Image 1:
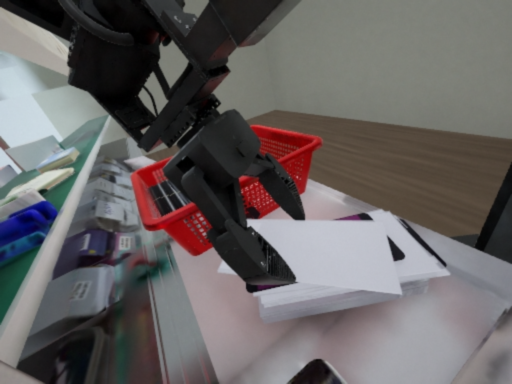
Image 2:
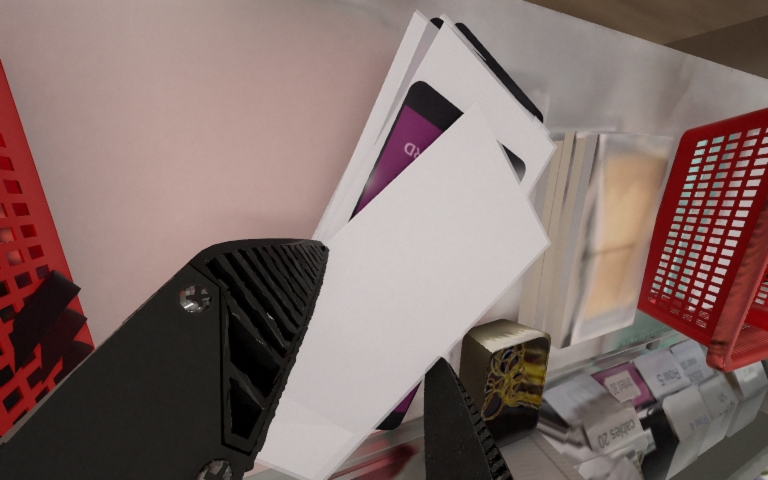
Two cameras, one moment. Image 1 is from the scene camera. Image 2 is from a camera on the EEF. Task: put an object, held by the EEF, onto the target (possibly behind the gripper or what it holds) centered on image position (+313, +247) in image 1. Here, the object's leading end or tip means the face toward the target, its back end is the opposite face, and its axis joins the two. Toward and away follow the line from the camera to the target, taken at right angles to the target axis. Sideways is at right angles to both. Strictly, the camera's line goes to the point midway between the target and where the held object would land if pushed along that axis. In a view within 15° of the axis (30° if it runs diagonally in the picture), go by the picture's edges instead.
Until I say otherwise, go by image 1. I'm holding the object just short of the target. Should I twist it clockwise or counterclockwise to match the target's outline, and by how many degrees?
Counterclockwise, 22.3 degrees.
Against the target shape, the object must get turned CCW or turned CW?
CCW
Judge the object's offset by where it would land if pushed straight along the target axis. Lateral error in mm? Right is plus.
-14.0 mm
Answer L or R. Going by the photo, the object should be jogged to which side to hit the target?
R
